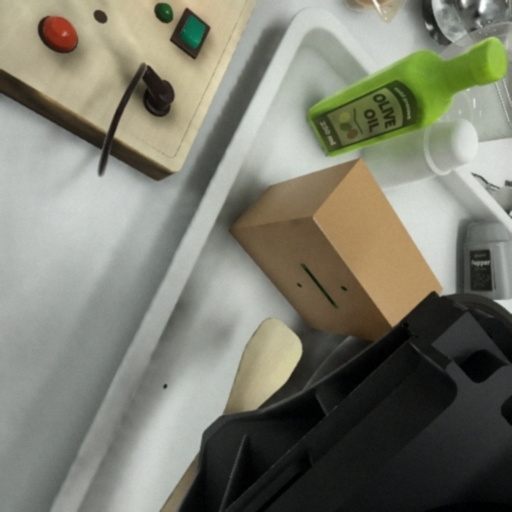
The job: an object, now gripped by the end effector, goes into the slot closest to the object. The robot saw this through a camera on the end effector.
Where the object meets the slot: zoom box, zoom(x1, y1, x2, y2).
zoom(160, 210, 400, 450)
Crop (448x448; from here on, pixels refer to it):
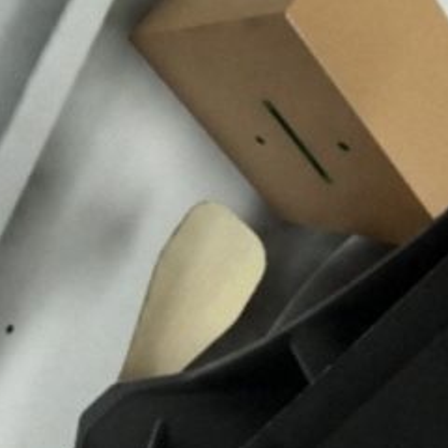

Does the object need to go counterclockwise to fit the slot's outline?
No

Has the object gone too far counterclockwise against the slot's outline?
Yes

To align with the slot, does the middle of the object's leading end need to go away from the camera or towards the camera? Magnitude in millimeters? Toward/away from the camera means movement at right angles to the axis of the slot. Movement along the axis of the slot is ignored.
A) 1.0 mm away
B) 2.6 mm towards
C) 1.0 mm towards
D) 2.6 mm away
D

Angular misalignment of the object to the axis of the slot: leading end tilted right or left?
Left

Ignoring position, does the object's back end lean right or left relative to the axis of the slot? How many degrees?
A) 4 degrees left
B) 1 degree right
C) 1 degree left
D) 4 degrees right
D

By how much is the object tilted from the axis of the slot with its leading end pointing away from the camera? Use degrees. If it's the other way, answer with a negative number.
6

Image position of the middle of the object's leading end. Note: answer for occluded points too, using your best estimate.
(240, 220)

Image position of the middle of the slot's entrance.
(298, 143)

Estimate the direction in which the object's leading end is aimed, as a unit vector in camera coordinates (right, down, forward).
[0.54, -0.69, 0.49]

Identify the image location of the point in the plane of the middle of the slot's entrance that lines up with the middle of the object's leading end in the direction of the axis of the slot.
(299, 139)

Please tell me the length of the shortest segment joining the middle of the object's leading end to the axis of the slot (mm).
2.6 mm
